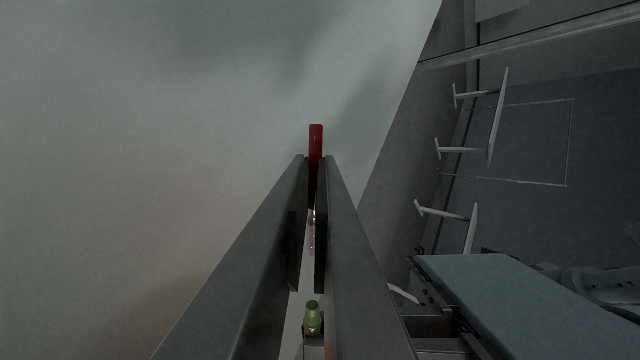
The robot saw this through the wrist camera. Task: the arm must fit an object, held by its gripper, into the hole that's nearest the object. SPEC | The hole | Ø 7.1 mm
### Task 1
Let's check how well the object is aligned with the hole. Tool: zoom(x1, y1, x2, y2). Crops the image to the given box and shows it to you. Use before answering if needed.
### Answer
zoom(230, 190, 400, 360)
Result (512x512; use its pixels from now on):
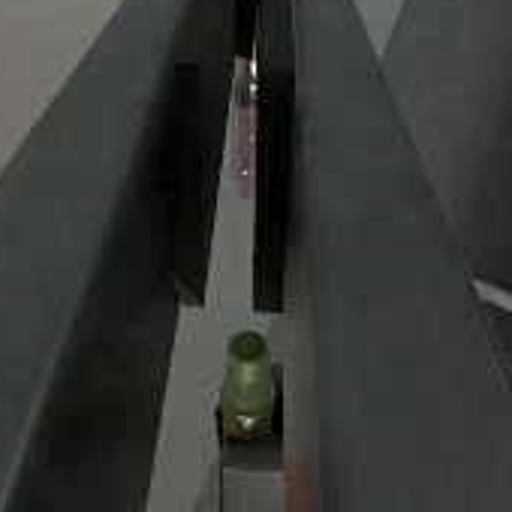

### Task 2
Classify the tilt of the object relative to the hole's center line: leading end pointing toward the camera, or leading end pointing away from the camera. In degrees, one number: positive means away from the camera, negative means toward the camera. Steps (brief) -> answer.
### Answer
Leading end at (250, 190)
30 mm back along its center line: (253, 47)
If it were straight, that would be at (251, 38)
The difference has a component of 7.5 px toward the camera
At about 1.64 px/mm, that's 7.5 / 1.64 = 4.6 mm
Its back end leans asin(4.6 / 30) = 9° that way, so its leading end points away from the camera
Answer: 9

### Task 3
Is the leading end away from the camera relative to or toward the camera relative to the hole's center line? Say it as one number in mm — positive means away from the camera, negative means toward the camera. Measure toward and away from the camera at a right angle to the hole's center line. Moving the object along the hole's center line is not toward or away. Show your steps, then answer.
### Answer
Leading end at (250, 190), hole at (247, 346)
Gap along the axis ≈ 32.4 mm
Pushed straight in, it lands at (248, 339)
Its miss has a component of 6.5 px away from the camera
Scale that way ≈ 4.12 px/mm
Offset = 6.5 / 4.12 = 1.6 mm
Answer: 1.6

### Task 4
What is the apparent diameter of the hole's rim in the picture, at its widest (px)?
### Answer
37 px

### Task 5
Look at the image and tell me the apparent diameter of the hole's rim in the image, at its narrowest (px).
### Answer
30 px

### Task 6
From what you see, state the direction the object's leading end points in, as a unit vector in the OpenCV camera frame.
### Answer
[-0.03, 0.95, 0.31]

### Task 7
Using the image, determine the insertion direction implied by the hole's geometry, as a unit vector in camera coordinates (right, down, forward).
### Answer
[-0.02, 0.99, 0.16]
